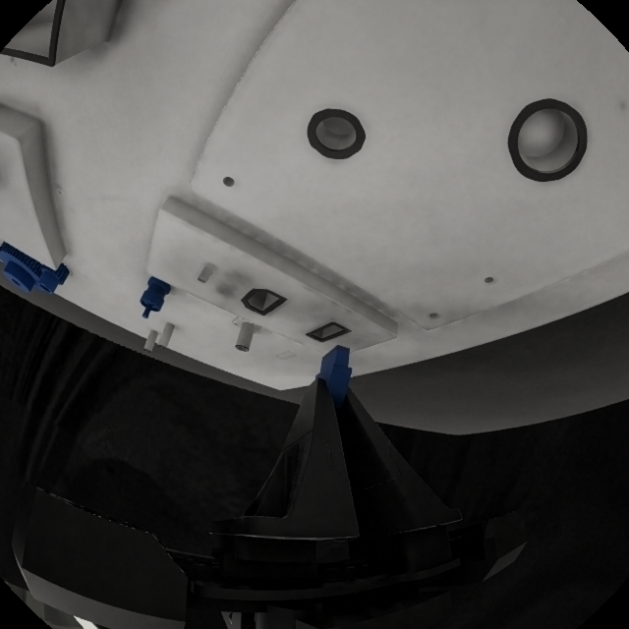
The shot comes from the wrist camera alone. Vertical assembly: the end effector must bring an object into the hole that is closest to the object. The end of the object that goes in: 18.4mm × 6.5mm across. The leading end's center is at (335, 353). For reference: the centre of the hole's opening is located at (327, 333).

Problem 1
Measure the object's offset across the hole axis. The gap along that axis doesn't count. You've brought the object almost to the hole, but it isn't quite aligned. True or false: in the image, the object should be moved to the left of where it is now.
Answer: True

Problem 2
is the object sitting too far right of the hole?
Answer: yes

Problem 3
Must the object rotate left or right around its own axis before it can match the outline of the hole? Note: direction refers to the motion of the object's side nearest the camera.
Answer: Right

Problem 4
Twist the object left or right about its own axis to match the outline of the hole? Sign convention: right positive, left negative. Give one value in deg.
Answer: +15

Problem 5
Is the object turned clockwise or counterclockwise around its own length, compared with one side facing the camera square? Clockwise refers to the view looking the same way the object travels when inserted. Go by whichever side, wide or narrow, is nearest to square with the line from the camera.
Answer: Clockwise

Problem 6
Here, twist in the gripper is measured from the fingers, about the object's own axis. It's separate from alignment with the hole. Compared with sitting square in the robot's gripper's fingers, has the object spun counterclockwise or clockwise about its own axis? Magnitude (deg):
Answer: 7° counterclockwise

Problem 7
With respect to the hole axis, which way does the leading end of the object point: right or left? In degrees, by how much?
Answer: 1° left

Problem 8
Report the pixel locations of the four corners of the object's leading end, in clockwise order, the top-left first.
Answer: (322, 357), (337, 344), (350, 348), (333, 360)

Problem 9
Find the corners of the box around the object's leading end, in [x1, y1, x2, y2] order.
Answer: [322, 344, 350, 360]

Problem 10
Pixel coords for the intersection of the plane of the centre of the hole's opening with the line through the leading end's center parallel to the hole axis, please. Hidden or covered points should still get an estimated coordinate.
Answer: (338, 334)

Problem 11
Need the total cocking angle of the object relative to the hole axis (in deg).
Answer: 3
